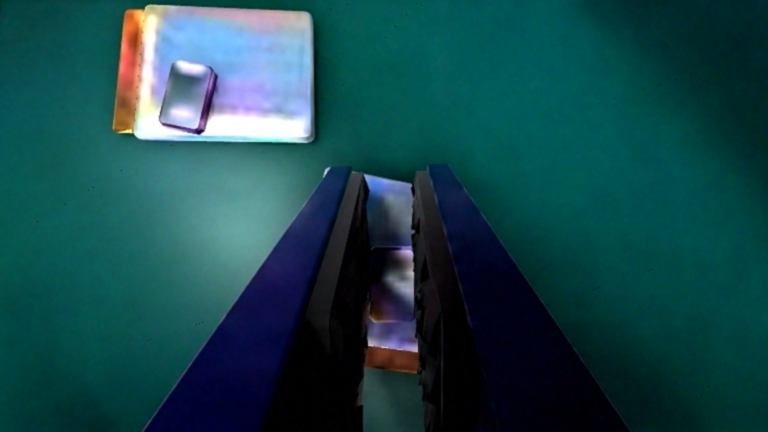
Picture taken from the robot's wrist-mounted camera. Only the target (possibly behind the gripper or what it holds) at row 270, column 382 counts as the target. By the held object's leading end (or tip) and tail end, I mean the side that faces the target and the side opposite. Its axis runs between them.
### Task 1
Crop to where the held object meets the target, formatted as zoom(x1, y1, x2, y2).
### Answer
zoom(230, 32, 630, 432)
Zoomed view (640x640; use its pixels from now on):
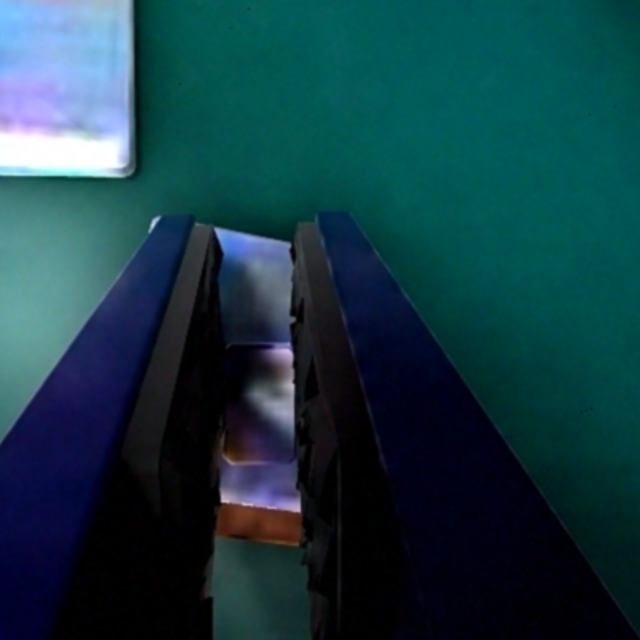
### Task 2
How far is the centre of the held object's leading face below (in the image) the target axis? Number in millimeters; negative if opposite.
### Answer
+2
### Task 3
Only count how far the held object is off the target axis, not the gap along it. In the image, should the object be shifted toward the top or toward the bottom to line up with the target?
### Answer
Toward the top
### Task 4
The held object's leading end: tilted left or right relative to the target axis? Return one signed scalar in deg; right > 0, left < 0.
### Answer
+3
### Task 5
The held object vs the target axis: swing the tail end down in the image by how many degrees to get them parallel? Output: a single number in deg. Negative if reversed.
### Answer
-7
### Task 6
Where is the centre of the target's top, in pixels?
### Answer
x=243, y=382
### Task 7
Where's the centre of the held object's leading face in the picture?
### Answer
x=260, y=401
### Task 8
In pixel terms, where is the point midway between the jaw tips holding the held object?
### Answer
x=257, y=332
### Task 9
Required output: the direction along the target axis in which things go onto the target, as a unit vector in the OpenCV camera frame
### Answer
[-0.03, 0.09, 1.00]
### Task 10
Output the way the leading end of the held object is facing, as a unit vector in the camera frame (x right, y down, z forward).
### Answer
[0.02, -0.04, 1.00]
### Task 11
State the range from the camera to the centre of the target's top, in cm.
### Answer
10.4 cm
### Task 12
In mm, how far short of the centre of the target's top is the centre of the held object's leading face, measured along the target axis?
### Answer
Can't tell exactly when looking along the axis: probably 4 to 15 mm. A side view would help.
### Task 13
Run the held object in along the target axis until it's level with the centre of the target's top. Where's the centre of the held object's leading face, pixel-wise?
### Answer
x=256, y=398
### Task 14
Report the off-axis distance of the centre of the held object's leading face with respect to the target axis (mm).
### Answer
3 mm
